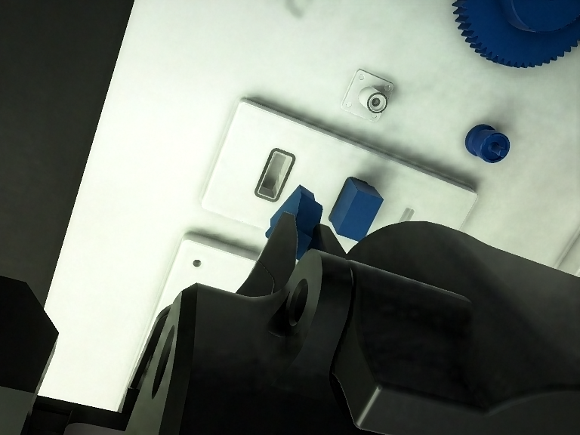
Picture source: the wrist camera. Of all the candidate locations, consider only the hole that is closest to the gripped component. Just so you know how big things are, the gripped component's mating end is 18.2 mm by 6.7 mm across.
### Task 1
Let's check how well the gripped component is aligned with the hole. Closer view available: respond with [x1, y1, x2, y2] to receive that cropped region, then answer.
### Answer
[240, 120, 360, 240]
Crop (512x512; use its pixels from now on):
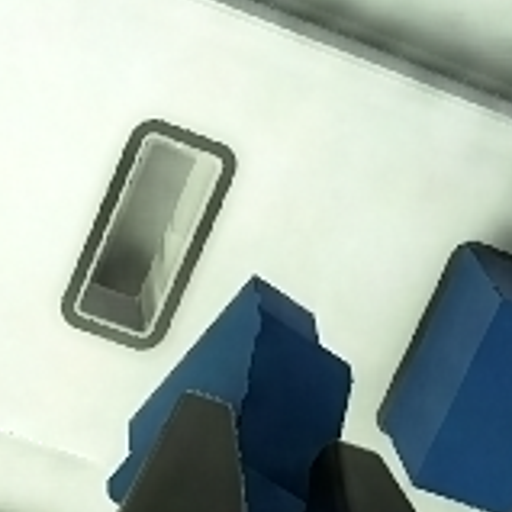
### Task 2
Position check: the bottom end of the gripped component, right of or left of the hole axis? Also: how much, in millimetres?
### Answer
right, 2.9 mm
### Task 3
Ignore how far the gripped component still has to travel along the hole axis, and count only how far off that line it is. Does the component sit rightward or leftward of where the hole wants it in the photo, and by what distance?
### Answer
Rightward, 2.9 mm
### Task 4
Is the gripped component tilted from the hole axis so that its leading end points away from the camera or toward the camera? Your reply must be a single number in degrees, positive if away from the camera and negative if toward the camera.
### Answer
-6.1
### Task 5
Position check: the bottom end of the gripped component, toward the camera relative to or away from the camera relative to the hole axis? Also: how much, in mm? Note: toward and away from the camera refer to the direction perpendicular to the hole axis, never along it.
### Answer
away, 2.0 mm
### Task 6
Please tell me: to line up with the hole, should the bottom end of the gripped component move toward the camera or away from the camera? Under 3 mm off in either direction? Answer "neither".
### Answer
neither
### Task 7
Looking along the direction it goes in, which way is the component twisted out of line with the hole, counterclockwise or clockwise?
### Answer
It's twisted 14.3° clockwise out of line.
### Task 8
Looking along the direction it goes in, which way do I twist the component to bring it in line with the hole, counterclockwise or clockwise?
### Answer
Twist it 14.3° counterclockwise.
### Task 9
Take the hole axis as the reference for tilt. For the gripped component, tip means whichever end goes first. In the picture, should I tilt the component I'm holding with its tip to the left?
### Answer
Yes
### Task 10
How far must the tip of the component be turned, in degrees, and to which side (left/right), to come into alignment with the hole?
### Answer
4.7 degrees, left
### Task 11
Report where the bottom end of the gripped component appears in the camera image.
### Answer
(220, 369)
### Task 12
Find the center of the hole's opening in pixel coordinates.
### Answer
(148, 237)
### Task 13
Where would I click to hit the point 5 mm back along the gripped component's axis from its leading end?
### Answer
(223, 397)
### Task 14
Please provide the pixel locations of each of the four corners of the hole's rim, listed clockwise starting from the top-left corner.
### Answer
(149, 135), (220, 162), (146, 334), (77, 310)
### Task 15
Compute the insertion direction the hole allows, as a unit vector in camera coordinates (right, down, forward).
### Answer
[-0.11, -0.39, 0.92]
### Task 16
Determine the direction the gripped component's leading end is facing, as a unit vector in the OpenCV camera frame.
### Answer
[-0.06, -0.50, 0.87]
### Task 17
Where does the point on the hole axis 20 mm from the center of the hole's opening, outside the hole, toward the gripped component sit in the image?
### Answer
(167, 304)
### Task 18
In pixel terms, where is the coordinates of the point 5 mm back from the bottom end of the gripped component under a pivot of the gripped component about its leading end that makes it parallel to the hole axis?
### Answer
(226, 390)
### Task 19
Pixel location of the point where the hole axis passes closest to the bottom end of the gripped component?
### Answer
(181, 358)
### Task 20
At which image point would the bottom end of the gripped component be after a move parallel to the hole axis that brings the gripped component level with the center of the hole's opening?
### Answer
(181, 247)
